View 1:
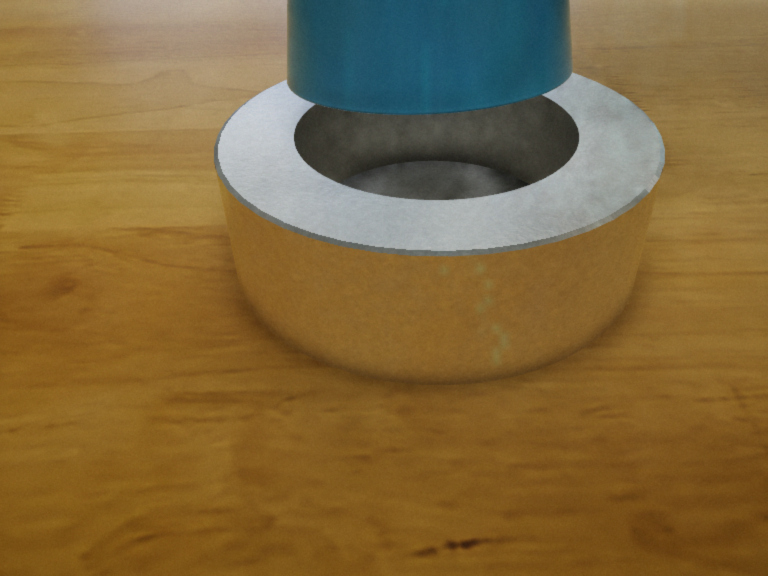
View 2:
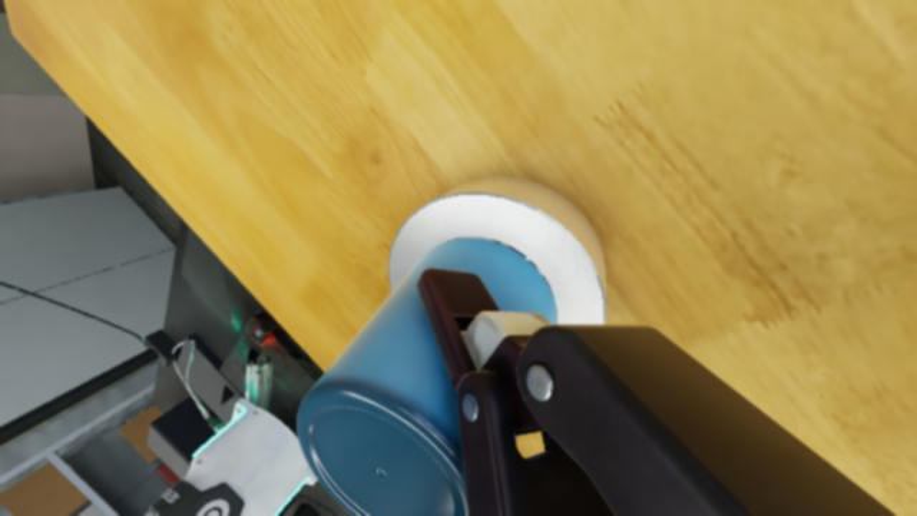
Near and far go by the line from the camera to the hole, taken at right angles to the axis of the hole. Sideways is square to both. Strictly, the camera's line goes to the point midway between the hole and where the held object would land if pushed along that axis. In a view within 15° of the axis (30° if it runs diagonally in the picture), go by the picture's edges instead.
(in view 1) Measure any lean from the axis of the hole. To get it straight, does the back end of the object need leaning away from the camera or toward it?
Toward the camera
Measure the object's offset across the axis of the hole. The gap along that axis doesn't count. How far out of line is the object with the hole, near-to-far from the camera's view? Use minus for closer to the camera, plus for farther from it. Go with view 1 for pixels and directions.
+5.2 mm
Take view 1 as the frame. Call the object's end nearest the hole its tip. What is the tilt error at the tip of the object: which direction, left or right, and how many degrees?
Right, 2°
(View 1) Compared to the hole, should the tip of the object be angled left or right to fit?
Left.
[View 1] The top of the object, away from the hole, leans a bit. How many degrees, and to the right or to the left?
2° to the left
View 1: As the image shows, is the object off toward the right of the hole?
No
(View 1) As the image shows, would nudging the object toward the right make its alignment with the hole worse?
No
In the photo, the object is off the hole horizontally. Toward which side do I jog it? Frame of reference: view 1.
The right side
